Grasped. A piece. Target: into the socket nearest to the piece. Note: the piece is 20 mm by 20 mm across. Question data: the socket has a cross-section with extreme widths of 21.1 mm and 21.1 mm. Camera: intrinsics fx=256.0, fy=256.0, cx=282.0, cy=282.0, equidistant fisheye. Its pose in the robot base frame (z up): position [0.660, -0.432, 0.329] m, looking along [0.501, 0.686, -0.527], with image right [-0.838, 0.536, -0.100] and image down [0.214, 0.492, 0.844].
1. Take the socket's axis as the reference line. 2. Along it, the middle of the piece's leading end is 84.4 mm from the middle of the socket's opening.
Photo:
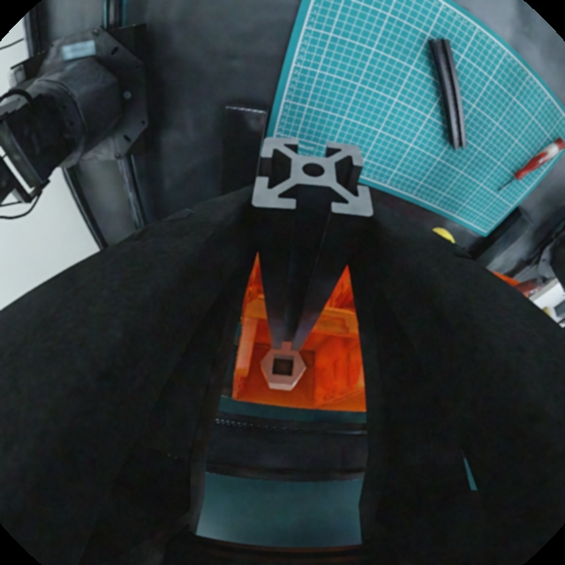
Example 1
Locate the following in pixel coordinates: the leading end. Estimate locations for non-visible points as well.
(286, 335)
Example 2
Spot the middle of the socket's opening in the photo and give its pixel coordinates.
(283, 364)
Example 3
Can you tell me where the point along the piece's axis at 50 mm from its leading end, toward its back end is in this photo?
(290, 314)
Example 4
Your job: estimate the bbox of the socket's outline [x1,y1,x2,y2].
[271, 353, 294, 376]
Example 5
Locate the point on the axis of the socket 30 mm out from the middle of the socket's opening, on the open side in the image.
(283, 356)
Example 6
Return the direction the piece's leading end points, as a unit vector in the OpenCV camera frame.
[-0.02, 0.41, 0.91]
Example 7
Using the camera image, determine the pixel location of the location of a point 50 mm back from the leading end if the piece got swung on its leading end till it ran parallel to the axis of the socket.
(290, 302)
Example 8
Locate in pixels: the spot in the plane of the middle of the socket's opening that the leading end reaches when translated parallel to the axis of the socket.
(283, 364)
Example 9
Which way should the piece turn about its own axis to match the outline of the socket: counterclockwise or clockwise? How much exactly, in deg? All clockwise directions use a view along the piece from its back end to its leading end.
Clockwise, 2 degrees
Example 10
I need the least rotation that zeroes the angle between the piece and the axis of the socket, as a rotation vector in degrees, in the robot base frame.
[7, -4, 1]
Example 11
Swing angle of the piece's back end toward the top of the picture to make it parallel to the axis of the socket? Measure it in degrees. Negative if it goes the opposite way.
8
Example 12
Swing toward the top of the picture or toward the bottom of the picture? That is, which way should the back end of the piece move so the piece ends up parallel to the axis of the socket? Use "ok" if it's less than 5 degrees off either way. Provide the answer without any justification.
Up
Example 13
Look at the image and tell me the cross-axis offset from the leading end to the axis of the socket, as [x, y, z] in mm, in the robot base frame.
[0.2, -0.1, 0.1]
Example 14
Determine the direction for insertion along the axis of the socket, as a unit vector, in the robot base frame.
[0.56, 0.83, 0.00]
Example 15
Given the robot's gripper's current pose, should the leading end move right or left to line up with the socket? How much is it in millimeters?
Left, 0.2 mm
